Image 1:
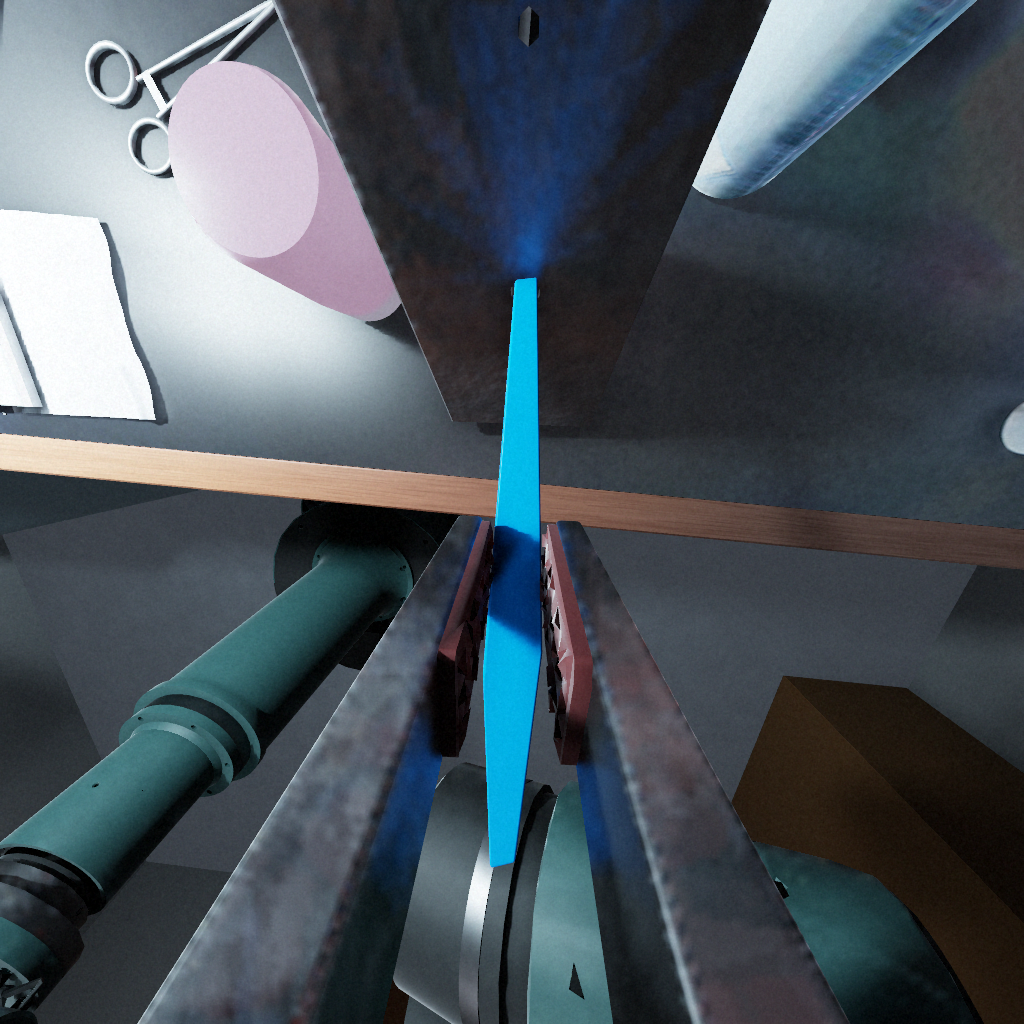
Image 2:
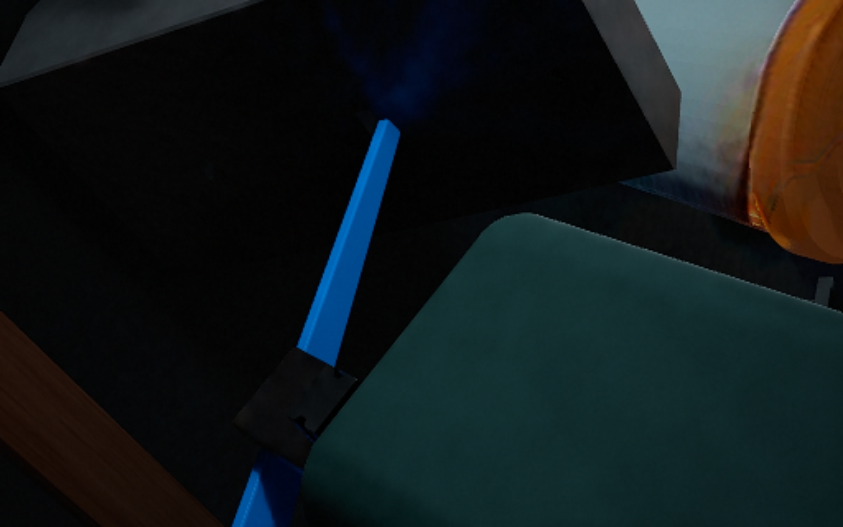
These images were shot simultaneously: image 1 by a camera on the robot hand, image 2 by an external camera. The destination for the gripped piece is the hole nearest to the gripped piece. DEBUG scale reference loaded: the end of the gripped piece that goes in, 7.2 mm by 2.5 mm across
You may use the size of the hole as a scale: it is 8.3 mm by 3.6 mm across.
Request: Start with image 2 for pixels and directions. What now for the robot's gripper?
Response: Swing the gripped piece's tail end 3° to the right and 4° nearer to the camera, pivoting on its leading end. Turn it 3° anticlockwise, as seen from its tail end. Shift the gripped piece 4.1 mm to the left and 3.0 mm further from the camera. Then slide it straight in.

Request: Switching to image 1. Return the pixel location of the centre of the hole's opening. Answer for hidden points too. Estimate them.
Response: (525, 292)

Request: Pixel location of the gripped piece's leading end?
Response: (526, 280)

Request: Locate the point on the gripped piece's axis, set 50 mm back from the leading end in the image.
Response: (520, 459)

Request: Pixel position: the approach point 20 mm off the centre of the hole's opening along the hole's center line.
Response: (521, 352)

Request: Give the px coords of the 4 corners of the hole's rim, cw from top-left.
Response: (510, 286), (540, 287), (539, 298), (511, 297)

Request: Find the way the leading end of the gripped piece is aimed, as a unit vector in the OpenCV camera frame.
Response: [0.04, -0.99, 0.13]

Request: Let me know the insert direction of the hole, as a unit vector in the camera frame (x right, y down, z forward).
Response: [0.06, -0.97, 0.22]

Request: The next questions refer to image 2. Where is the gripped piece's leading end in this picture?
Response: (390, 124)

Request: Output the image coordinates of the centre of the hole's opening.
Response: (371, 123)

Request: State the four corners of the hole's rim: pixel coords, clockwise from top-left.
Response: (354, 112), (368, 108), (387, 134), (373, 138)

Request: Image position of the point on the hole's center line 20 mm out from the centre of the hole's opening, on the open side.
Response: (353, 193)

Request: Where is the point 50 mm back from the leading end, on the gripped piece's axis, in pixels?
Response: (328, 319)

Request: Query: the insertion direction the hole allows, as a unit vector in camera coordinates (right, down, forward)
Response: [0.16, -0.78, 0.61]

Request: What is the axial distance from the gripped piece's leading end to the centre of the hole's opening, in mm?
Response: 1.6 mm

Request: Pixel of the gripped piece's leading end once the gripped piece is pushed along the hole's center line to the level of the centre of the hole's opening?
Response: (391, 119)

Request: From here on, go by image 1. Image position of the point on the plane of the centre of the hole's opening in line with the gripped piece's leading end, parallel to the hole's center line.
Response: (526, 275)
